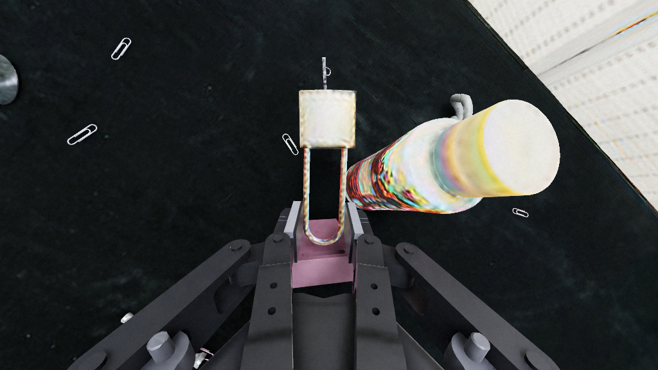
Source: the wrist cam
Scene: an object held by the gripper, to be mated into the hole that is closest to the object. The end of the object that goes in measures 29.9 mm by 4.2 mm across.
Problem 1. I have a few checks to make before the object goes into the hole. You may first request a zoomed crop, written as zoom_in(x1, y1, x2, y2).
zoom_in(190, 80, 410, 300)
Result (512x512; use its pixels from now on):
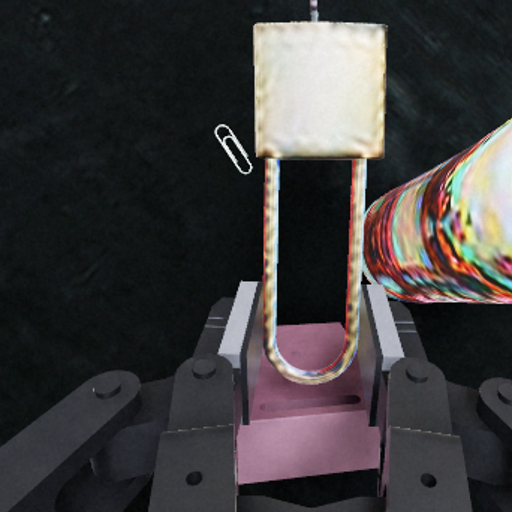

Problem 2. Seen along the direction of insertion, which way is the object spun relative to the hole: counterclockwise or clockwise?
It's spun clockwise.

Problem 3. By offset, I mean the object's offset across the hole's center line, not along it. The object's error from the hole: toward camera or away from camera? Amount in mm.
Away from camera, 5 mm.

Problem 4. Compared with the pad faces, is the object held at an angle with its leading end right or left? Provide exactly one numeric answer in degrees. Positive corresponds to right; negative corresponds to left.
2

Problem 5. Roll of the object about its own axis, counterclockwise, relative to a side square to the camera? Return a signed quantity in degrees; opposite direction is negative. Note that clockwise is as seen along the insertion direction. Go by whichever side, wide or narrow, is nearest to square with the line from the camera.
-1

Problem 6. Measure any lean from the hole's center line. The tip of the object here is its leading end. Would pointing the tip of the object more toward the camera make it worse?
Yes

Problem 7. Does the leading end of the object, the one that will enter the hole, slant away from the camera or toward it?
toward

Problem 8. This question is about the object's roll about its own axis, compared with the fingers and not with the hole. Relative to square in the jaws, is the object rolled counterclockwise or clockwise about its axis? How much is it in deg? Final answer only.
Clockwise, 2 degrees

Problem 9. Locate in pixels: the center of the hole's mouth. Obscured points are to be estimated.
(311, 402)

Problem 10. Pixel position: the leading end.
(310, 383)

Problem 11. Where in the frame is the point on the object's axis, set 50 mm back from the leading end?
(310, 226)

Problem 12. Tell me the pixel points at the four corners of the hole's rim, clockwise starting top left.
(259, 402), (358, 394), (362, 403), (260, 412)

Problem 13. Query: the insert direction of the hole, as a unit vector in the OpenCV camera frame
[-0.01, 0.98, 0.18]

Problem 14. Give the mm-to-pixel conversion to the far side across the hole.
1.7

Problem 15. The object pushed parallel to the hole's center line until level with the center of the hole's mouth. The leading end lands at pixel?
(310, 393)

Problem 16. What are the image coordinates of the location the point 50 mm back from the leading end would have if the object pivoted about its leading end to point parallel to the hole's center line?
(311, 227)
